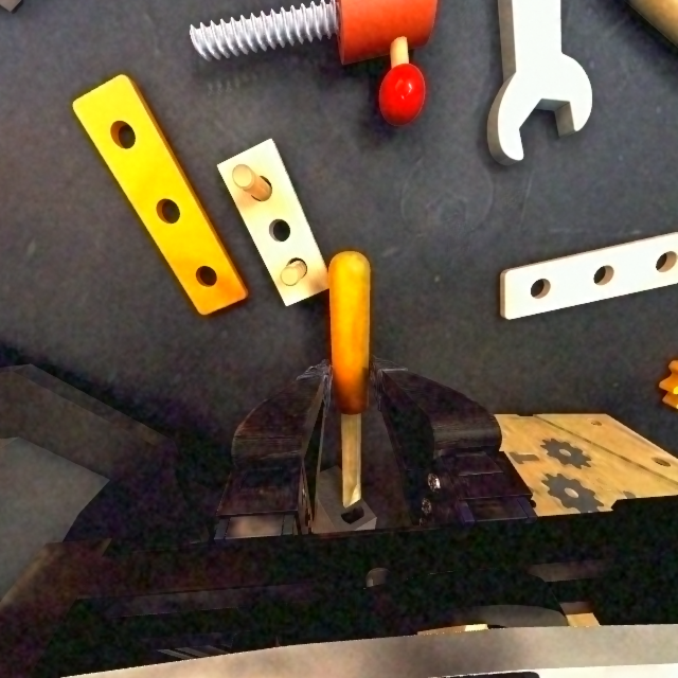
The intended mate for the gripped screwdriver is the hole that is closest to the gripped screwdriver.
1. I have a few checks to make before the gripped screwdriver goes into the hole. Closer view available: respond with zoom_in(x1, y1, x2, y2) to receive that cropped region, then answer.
zoom_in(270, 450, 380, 560)
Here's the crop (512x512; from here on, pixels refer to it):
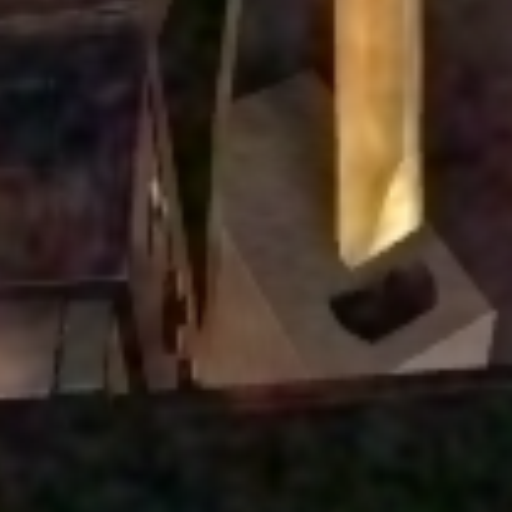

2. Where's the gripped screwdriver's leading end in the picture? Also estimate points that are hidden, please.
(380, 241)

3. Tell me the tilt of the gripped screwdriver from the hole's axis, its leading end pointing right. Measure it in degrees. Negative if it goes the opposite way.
6

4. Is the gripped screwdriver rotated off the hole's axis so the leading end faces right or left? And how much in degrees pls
6° right

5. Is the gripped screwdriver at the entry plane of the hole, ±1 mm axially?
yes

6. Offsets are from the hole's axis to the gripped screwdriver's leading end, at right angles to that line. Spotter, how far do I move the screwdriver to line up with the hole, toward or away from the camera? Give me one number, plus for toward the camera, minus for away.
+7 mm

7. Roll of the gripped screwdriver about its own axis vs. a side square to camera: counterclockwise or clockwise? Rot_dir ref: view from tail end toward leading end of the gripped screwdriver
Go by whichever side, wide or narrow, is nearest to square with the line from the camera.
counterclockwise

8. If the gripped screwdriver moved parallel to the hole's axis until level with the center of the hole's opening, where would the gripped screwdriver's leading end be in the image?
(379, 245)

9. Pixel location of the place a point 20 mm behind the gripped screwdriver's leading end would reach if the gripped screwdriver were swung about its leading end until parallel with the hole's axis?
(393, 135)

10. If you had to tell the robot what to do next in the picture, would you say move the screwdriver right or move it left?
I'd say move it right.

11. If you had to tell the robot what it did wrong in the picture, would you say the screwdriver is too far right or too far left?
I'd say it's too far left.

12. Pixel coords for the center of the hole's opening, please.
(382, 290)

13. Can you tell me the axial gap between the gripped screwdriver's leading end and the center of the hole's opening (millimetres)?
1
